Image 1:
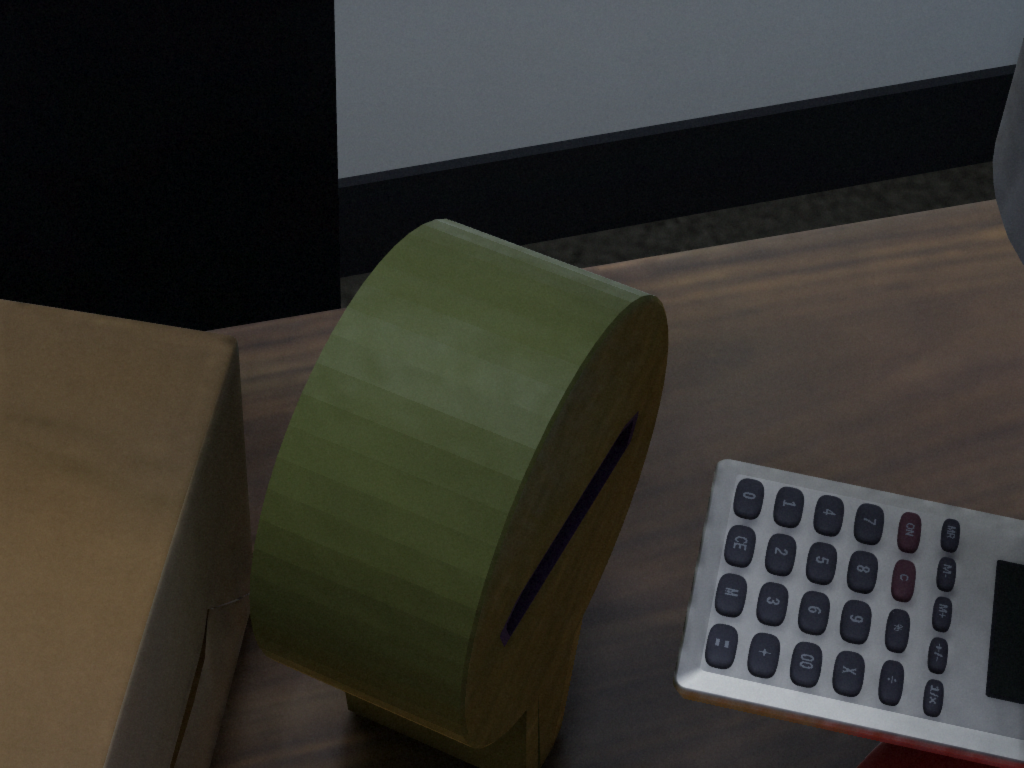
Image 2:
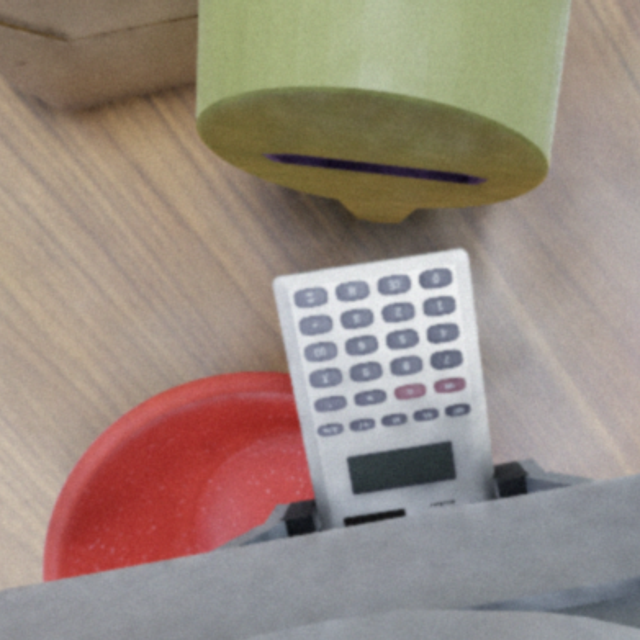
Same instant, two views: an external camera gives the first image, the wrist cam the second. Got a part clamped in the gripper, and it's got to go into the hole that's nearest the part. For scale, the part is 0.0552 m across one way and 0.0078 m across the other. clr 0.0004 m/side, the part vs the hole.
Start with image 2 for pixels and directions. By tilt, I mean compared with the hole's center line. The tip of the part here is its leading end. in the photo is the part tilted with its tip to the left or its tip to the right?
left
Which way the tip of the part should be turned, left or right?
It should be turned to the right.
